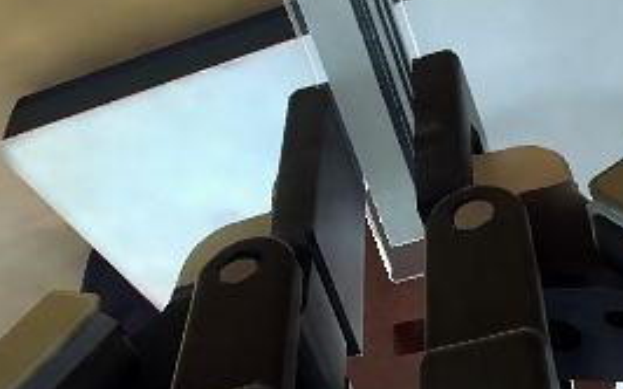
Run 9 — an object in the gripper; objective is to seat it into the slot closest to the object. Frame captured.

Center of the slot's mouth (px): (446, 329)
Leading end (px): (437, 264)
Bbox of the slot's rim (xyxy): [392, 303, 502, 357]
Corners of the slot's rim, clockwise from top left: (392, 324), (496, 303), (502, 335), (394, 357)
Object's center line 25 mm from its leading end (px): (396, 149)
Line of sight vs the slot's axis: 30.4°
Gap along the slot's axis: 6.8 mm
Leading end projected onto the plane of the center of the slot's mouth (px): (444, 286)
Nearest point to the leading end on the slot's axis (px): (439, 308)
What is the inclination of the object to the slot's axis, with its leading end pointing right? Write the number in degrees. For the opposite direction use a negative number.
1.7
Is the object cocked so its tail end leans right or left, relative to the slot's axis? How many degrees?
1.7° left
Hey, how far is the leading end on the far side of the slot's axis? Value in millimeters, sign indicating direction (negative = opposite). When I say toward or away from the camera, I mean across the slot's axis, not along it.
8.0
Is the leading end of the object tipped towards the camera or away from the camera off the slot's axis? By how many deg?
15.7° towards
